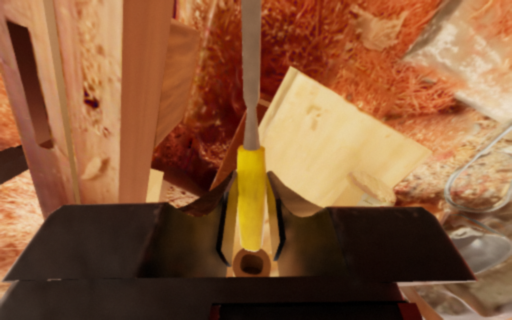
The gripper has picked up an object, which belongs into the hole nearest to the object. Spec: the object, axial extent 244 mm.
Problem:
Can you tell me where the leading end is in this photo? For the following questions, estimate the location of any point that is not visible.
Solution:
[251, 245]
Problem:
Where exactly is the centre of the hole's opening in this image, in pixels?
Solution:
[251, 264]
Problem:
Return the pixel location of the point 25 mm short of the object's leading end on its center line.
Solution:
[251, 229]
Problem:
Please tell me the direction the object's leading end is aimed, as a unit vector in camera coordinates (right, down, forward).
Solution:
[-0.01, 0.88, 0.48]
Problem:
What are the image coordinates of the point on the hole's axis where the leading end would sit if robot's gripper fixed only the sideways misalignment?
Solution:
[251, 247]
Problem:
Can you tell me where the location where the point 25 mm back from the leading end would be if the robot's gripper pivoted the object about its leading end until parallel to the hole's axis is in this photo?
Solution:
[251, 230]
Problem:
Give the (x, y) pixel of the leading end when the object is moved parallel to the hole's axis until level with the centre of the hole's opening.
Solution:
[251, 261]
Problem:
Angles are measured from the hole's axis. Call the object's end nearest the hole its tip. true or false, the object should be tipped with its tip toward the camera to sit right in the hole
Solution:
false
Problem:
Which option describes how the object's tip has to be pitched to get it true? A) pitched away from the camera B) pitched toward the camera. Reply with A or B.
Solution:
A
